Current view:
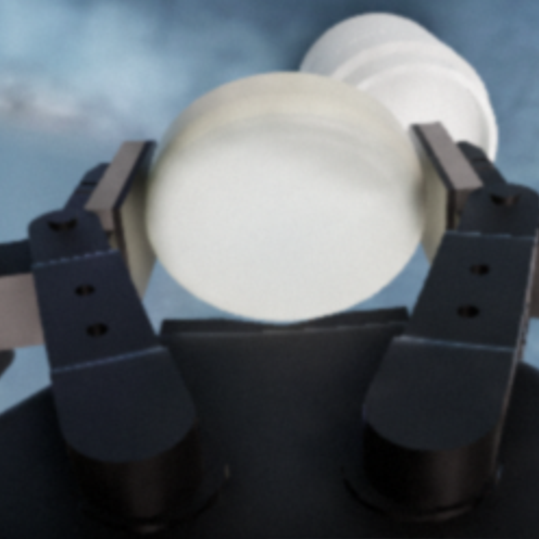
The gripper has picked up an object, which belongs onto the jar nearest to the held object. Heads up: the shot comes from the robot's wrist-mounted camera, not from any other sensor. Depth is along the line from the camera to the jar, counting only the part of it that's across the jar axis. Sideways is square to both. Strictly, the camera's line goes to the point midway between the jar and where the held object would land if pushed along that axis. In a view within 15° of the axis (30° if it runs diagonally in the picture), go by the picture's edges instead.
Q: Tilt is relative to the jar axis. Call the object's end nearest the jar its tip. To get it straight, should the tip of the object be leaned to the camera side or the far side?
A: Lean it 10° to the far side.

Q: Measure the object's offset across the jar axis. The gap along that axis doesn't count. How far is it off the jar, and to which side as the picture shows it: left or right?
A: 29.1 mm to the left

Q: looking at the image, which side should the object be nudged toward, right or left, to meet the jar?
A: right

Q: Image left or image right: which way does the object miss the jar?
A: Image left

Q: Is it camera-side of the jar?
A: Yes.

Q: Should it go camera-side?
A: No.

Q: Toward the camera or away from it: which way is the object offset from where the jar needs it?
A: Toward

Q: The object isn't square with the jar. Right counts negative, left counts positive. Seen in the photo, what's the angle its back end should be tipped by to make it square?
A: -7°

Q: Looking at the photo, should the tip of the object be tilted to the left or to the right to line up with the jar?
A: To the left.
